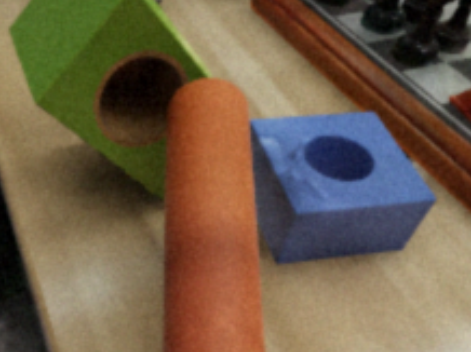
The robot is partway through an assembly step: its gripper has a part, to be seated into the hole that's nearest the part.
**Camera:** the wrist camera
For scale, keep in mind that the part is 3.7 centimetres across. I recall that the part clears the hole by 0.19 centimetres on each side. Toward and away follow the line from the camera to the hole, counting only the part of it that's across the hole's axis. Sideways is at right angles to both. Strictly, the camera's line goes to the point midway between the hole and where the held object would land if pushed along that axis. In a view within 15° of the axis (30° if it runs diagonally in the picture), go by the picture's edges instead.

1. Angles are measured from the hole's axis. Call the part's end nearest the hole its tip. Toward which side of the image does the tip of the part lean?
Right

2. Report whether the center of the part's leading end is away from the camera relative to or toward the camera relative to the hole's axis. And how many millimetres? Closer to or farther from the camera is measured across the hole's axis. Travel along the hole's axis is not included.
away, 12.7 mm

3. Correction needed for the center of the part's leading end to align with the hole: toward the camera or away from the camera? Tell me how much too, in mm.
toward, 12.7 mm

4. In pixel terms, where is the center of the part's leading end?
(207, 113)

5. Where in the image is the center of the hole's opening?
(142, 102)

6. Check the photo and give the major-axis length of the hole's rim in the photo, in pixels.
92 px

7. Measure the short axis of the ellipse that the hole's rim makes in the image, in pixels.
78 px

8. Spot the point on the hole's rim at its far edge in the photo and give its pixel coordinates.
(162, 133)

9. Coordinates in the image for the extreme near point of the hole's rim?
(119, 67)

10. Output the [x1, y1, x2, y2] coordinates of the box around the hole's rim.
[99, 56, 184, 142]

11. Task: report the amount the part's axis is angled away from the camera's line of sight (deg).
42°

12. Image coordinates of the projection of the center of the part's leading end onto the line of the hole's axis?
(153, 123)

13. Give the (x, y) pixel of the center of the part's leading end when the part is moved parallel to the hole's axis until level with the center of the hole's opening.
(194, 93)

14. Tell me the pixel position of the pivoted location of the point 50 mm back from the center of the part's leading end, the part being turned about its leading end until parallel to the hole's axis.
(253, 185)
